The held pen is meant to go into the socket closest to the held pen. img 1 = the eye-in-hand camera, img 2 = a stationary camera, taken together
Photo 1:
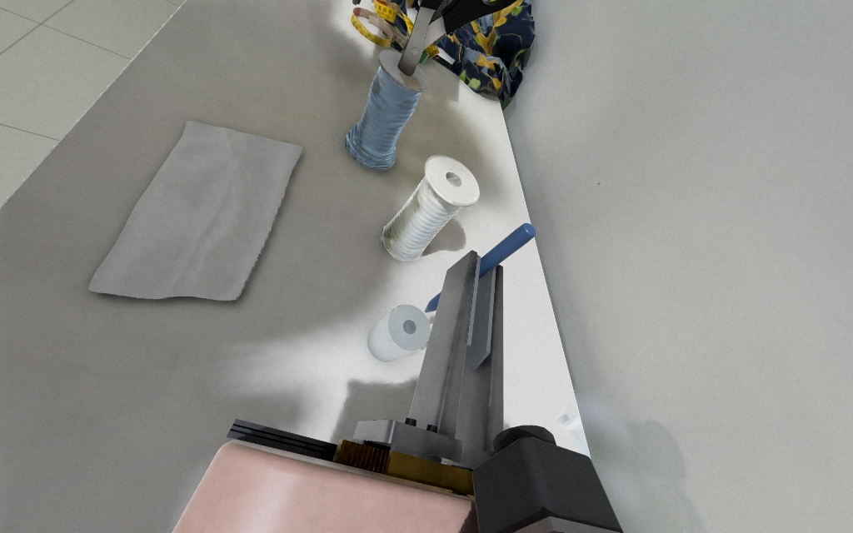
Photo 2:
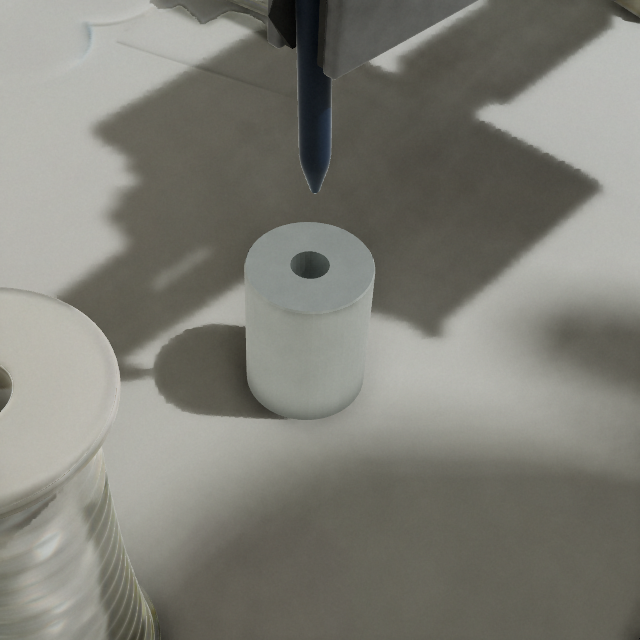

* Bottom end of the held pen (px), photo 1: (424, 312)
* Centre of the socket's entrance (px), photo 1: (409, 326)
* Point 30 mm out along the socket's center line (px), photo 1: (428, 315)
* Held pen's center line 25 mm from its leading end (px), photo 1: (443, 297)
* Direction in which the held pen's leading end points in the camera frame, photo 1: [-0.48, 0.49, 0.73]
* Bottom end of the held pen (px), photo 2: (315, 194)
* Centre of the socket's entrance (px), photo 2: (310, 264)
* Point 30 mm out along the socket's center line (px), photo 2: (313, 182)
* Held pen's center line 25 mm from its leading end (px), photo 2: (314, 118)
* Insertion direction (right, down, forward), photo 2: [-0.04, 0.68, 0.73]
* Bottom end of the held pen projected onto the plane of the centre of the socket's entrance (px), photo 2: (311, 272)
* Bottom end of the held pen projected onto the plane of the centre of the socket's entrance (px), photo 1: (407, 323)
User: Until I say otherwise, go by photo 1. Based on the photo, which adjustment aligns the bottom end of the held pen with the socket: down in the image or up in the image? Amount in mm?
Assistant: 3 mm down
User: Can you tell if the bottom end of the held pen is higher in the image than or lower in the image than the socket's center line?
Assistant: Higher
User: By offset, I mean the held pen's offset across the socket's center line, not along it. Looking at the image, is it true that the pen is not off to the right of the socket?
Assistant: Yes
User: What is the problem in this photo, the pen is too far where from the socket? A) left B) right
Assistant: A
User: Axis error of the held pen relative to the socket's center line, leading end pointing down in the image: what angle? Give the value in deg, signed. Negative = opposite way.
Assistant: 4
